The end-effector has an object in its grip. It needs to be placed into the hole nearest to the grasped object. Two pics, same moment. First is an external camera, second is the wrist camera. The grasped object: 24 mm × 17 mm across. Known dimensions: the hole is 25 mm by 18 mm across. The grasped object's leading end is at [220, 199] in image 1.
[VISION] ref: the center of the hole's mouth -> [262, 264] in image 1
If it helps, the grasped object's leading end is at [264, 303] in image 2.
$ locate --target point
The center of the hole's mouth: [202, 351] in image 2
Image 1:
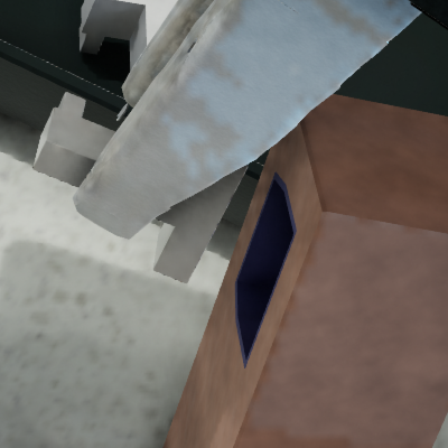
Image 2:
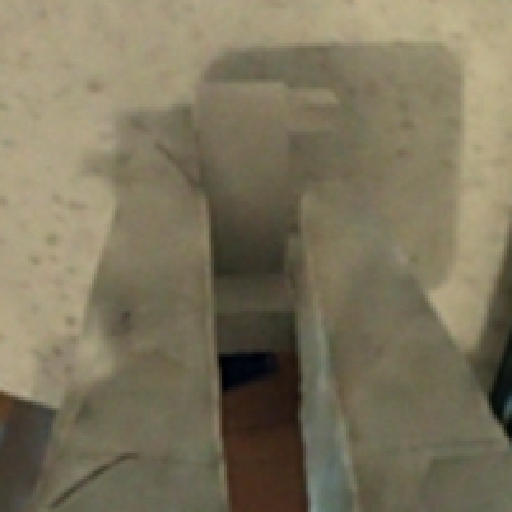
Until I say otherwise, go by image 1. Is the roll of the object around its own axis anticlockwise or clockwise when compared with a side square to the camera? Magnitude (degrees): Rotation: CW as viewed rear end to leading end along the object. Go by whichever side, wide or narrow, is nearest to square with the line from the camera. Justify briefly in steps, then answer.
Across its leading end, its midline runs from [190, 256] to [250, 139]
Square to the camera, that would run from [191, 269] to [248, 129]
So it's rolled about 30° clockwise
Final answer: 30° clockwise

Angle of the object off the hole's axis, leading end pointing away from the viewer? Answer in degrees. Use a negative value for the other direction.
-5

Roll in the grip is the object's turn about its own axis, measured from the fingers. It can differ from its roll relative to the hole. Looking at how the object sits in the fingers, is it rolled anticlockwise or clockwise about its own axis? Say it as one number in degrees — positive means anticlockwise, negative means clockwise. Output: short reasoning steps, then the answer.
Across its leading end, its midline runs from [190, 256] to [250, 139]
Square in the fingers, that would run from [190, 255] to [250, 140]
So it's rolled about 1° anticlockwise
Final answer: 1

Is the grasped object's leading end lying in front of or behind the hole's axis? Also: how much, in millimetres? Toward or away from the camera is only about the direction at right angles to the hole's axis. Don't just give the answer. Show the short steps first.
Image 1: leading end at [220, 199], hole at [262, 264]
Image 2: leading end at [264, 303], hole at [202, 351]
Let g be the gap along the axis, d the offset away from image 1's camera, and s the offset downward in image 1
s ≈ -8.9 mm
In image 1 it looks 8.4 mm out along the axis: 0.96 g + 0.27 d = 8.4
In image 2 it looks 9.6 mm across the axis (right is positive): 0.87 d - 0.5 s = 9.6
Solving: g = 7.1 mm, d = 5.9 mm
Final answer: 5.9 mm behind

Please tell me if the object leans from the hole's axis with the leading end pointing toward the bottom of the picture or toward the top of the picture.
Down

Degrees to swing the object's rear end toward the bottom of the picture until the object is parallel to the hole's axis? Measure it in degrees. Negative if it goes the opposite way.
12
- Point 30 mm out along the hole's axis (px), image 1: [77, 231]
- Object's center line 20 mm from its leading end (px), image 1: [104, 152]
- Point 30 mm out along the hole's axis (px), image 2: [154, 148]
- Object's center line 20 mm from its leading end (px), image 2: [265, 164]
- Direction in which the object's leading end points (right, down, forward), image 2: [0.05, 0.80, 0.60]
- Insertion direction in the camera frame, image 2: [0.23, 0.84, 0.49]
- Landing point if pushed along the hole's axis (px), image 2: [273, 350]
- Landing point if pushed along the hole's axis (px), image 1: [262, 207]

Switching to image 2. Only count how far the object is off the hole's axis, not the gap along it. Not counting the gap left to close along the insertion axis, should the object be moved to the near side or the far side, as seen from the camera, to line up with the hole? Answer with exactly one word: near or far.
far

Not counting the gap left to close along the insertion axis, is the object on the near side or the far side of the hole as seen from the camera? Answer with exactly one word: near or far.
near
